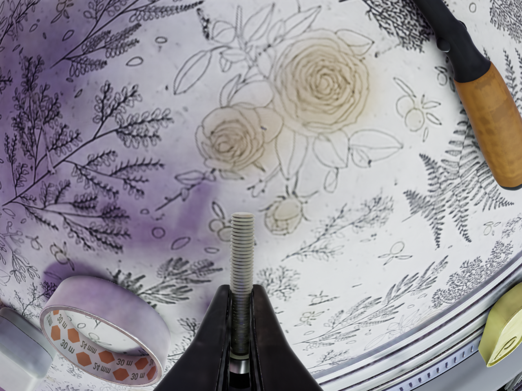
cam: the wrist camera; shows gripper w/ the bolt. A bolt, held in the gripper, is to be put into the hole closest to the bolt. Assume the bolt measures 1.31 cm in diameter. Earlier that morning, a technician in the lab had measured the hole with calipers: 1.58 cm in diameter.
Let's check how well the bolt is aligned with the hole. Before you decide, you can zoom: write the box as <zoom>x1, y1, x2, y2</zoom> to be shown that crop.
<zoom>140, 191, 340, 391</zoom>
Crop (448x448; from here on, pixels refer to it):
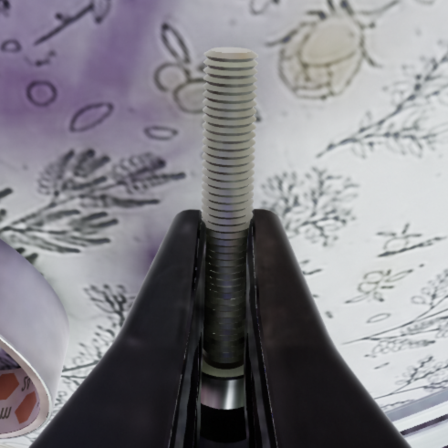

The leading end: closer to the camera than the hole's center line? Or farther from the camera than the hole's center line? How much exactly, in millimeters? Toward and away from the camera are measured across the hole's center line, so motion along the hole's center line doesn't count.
0.4 mm farther

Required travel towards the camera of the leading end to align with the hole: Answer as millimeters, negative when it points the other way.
0.4

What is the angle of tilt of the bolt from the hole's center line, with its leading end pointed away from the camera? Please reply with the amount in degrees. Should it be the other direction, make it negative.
-19

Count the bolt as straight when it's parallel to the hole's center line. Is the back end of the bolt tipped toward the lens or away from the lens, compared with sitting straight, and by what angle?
Away from the lens, 19°

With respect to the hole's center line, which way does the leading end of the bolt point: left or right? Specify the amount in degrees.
0 degrees

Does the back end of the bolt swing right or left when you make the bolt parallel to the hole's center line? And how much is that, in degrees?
0 degrees

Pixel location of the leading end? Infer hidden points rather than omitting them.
(225, 389)

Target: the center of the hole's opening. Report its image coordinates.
(225, 407)

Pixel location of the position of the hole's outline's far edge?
(225, 374)

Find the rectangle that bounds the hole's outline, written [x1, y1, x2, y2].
[184, 374, 267, 442]

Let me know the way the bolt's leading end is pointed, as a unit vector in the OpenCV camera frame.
[-0.04, 1.00, 0.08]

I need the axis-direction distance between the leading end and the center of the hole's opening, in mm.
6.9

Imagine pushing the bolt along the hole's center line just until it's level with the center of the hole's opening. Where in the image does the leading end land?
(225, 406)
